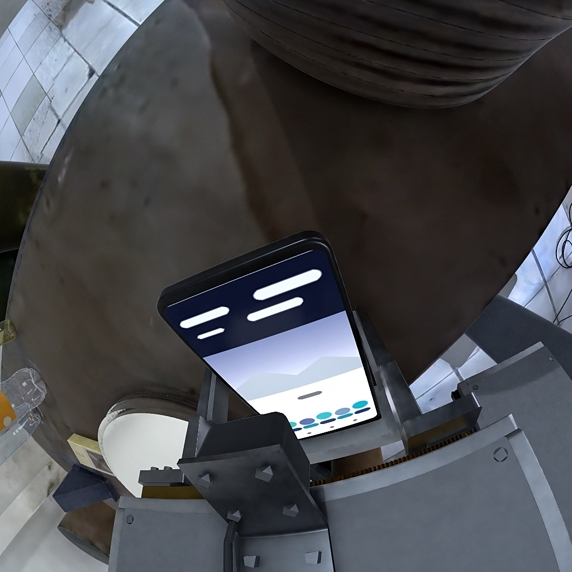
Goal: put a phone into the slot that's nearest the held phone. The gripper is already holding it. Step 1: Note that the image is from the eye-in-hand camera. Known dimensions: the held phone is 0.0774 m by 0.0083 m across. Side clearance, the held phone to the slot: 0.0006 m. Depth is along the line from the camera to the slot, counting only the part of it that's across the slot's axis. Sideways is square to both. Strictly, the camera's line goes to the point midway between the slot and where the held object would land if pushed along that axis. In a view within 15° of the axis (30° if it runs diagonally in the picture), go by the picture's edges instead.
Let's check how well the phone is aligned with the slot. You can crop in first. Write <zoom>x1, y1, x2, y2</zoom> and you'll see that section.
<zoom>140, 232, 480, 572</zoom>
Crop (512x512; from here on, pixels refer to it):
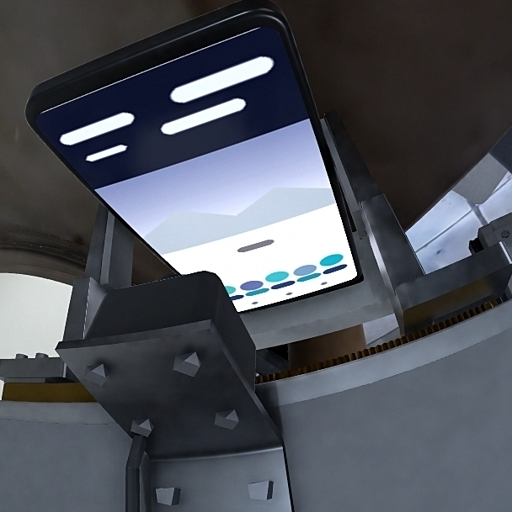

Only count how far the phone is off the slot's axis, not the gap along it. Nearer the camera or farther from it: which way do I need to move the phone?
Farther from it.

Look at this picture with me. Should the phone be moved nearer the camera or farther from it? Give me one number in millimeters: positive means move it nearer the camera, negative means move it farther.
-1.6 mm

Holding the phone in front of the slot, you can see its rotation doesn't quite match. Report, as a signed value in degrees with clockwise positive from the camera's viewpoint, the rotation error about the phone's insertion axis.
-1.5 degrees

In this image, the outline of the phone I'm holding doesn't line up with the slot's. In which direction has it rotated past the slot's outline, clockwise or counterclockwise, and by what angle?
Counterclockwise, 1.5°.

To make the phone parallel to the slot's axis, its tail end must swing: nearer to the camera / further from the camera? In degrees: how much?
3.4° further

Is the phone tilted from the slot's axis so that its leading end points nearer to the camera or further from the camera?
Further

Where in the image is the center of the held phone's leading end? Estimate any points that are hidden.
(292, 294)

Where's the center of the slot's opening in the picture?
(292, 294)

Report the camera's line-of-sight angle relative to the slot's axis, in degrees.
27.3

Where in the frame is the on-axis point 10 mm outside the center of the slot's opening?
(288, 287)

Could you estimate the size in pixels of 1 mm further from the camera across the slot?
1.6

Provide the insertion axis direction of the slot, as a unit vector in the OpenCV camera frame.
[0.36, 0.75, 0.55]

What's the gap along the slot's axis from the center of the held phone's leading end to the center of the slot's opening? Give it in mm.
2.6 mm

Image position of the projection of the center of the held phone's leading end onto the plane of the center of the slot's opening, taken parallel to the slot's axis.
(293, 296)

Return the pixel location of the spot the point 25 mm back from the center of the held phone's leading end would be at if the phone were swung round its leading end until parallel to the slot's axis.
(280, 275)
